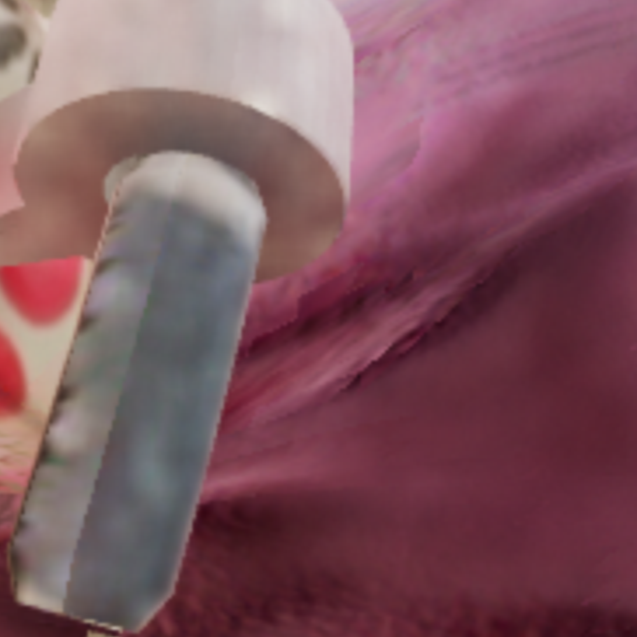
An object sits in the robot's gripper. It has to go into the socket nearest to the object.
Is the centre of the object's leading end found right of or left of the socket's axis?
right

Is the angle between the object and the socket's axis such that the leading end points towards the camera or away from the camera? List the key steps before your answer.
If it were straight, the object would be seen about 53° from end-on
It's seen about 65° from end-on
Its rear end leans 65 - 53 = 12° away from the camera, so its leading end points towards the camera
=> towards

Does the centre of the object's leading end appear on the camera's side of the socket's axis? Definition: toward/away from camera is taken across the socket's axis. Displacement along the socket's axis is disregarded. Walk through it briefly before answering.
Leading end at (198, 176), socket at (177, 200)
Gap along the axis ≈ 2.9 mm
Pushed straight in, it lands at (200, 161)
Its miss has a component of 42.1 px towards the camera
Scale that way ≈ 4.0 px/mm
Offset = 42.1 / 4.0 = 10.5 mm
=> yes

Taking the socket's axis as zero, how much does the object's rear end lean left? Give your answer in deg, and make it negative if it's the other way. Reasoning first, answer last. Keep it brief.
Leading end at (198, 176)
50 mm back along its center line: (112, 521)
If it were straight, that would be at (141, 509)
The difference has a component of 25.9 px left
At about 8.02 px/mm, that's 25.9 / 8.02 = 3.2 mm
Its rear end leans asin(3.2 / 50) = 4° that way, so its leading end points right
=> 4
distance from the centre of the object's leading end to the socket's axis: 10.8 mm
